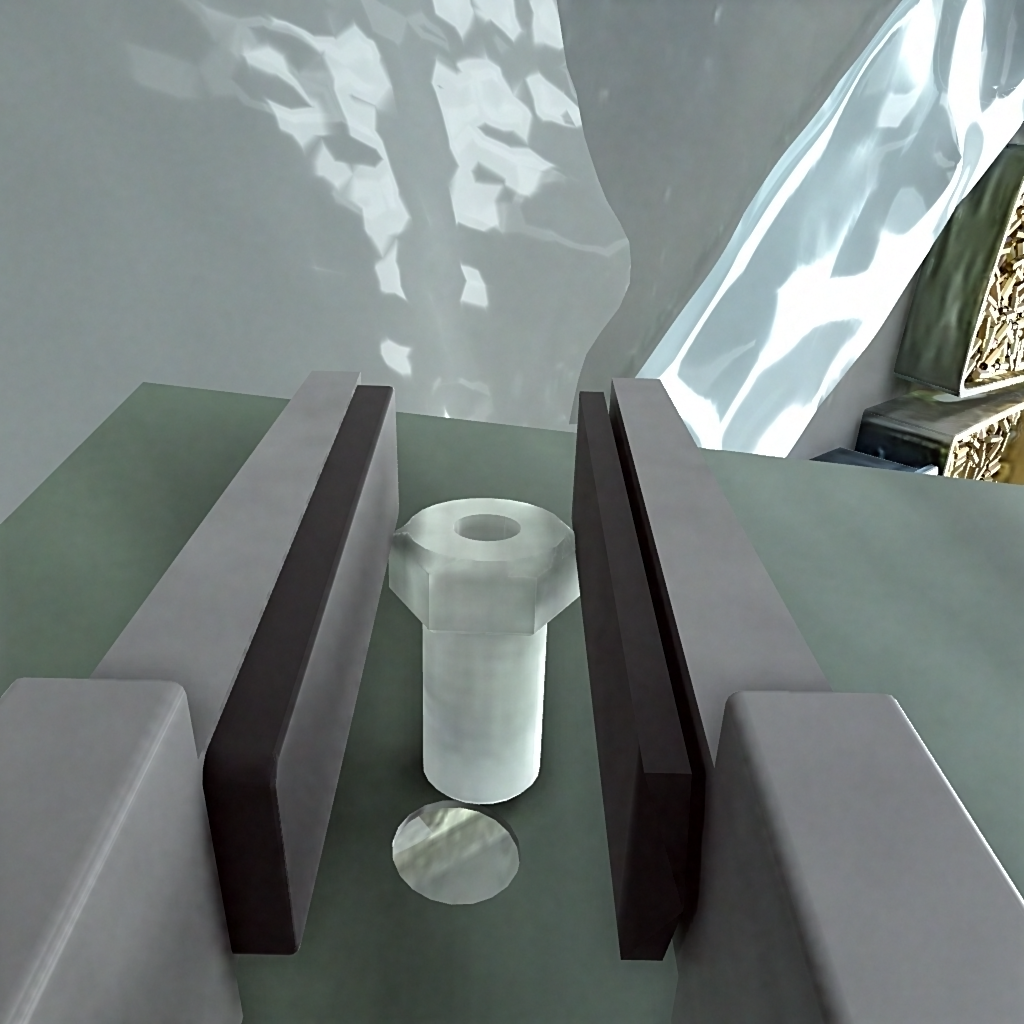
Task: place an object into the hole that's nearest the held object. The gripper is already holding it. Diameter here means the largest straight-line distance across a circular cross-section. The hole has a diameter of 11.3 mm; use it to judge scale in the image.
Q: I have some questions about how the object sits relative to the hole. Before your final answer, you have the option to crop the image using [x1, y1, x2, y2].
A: [150, 434, 740, 1024]
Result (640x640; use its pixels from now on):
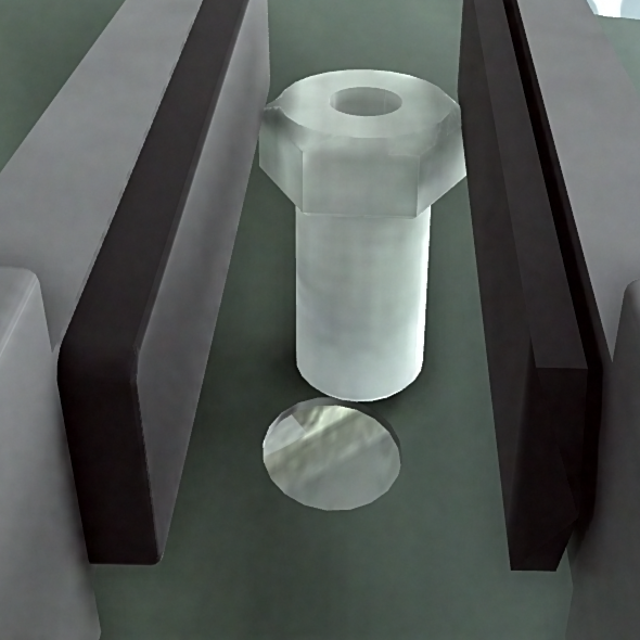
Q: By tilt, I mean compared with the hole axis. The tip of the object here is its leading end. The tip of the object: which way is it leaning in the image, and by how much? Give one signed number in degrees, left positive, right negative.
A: -5.2°
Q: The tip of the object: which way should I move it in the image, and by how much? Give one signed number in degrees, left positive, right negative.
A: 5.2°
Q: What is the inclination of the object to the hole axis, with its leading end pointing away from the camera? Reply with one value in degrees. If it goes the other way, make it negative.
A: -7.1
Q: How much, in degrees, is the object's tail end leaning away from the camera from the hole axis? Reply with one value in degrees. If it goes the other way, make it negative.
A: 7.1
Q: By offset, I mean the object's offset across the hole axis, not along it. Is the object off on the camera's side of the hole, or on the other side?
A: the other side
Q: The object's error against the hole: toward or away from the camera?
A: Away
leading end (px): [359, 364]
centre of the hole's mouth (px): [332, 451]
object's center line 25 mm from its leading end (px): [365, 101]
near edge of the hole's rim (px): [324, 510]
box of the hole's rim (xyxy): [262, 397, 401, 510]
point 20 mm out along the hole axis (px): [356, 260]
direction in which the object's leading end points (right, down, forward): [-0.03, 0.92, 0.38]
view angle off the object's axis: 52.3°
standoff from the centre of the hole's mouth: 2.0 mm
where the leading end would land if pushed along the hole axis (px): [357, 380]
